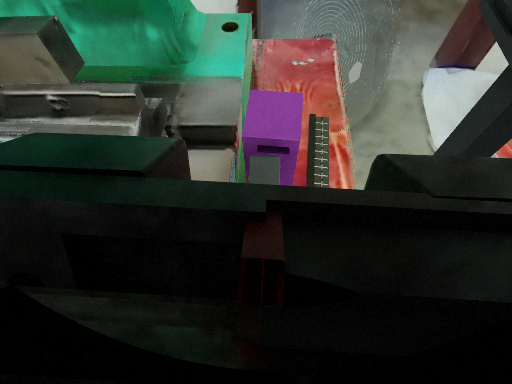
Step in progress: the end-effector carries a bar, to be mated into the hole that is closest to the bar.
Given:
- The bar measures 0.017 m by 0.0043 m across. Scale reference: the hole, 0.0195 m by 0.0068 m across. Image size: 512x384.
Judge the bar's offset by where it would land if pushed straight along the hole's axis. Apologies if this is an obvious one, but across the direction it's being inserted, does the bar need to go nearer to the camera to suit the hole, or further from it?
further
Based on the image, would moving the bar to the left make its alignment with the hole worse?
Yes
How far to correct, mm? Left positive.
-4.1 mm
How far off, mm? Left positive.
4.1 mm
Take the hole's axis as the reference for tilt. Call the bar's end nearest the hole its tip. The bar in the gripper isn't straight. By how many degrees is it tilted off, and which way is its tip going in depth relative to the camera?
14°, tip toward the camera
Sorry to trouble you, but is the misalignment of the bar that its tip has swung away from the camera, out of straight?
No
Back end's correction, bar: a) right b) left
b
